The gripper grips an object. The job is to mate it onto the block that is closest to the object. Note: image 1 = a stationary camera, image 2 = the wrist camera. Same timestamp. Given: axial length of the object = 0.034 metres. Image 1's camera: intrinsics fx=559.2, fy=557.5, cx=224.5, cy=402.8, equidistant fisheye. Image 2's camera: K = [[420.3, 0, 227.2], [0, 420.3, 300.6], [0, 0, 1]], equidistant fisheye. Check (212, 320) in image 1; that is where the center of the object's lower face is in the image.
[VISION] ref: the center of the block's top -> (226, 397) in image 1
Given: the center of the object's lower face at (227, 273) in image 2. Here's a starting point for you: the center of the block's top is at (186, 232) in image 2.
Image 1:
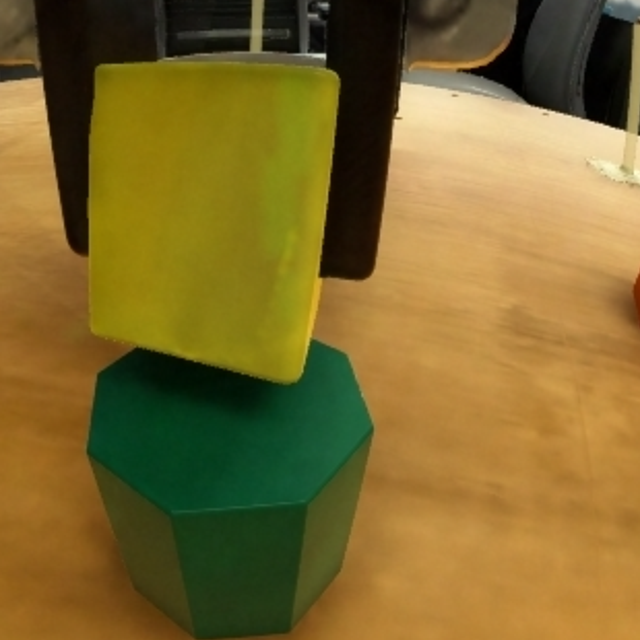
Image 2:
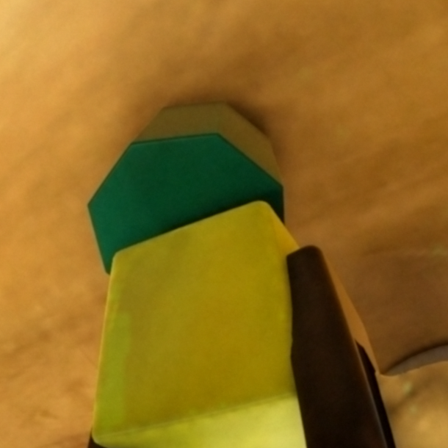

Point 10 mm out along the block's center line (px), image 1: (223, 337)
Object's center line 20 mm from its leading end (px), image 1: (221, 178)
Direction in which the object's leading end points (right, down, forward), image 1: [-0.07, 0.86, 0.50]
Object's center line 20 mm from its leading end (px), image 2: (238, 366)
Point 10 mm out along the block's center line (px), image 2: (181, 258)
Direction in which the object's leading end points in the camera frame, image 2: [-0.08, -0.76, 0.64]
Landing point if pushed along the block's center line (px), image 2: (228, 256)
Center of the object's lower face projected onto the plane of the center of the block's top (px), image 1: (214, 354)
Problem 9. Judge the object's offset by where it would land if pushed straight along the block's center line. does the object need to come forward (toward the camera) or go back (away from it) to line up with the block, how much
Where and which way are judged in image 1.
forward, 9.4 mm
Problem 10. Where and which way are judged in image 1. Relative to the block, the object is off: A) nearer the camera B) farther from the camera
B
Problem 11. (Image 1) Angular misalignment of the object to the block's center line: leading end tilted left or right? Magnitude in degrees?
7° left
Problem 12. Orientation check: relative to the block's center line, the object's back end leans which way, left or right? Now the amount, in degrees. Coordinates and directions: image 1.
7° right
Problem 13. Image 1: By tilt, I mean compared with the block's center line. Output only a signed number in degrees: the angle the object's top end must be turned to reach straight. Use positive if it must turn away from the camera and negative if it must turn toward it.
-13
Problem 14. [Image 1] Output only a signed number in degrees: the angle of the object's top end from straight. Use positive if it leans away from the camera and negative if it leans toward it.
13
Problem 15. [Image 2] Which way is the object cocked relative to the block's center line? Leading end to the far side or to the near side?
Near side
